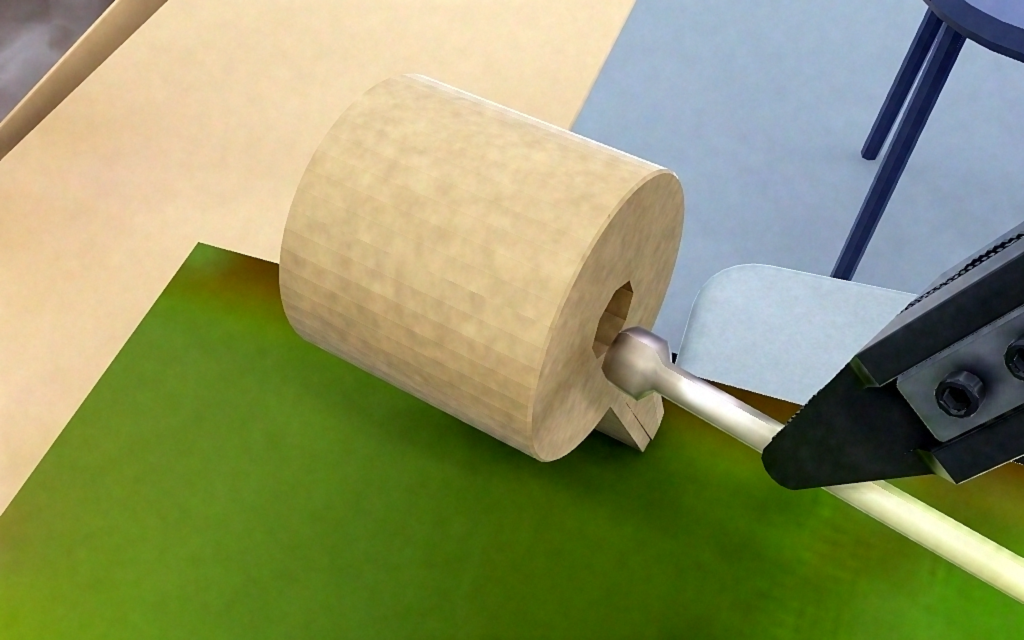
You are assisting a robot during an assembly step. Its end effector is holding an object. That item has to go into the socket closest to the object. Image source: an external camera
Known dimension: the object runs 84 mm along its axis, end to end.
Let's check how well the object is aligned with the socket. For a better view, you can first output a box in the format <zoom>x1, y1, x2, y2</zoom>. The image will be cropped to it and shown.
<zoom>430, 170, 810, 550</zoom>
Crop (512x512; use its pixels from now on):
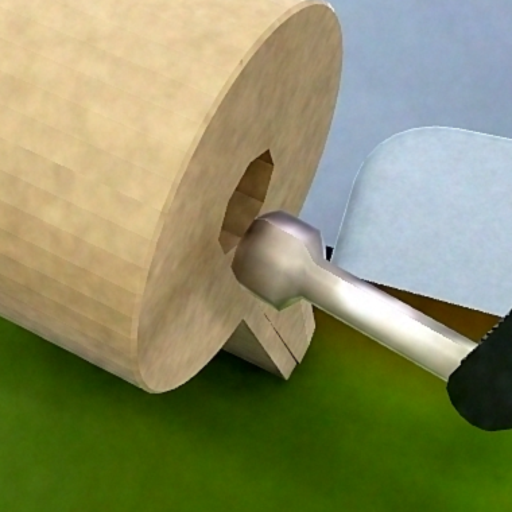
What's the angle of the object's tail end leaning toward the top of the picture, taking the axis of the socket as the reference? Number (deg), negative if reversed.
-5
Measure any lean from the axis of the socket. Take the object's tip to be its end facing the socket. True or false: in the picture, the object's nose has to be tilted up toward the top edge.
False
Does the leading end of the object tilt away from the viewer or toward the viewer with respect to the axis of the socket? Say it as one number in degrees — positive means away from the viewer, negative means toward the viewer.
+5
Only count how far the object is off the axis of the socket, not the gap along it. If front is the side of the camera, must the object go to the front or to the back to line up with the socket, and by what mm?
To the back, 9.0 mm.
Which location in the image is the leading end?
(252, 244)
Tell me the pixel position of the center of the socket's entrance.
(246, 202)
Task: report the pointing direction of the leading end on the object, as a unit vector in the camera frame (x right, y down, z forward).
[-0.77, -0.45, 0.44]
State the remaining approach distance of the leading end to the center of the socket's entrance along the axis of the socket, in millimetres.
5.6 mm
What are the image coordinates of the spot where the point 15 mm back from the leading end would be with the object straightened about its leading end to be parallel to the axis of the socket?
(362, 294)
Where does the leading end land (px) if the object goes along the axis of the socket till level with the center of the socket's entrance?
(213, 226)
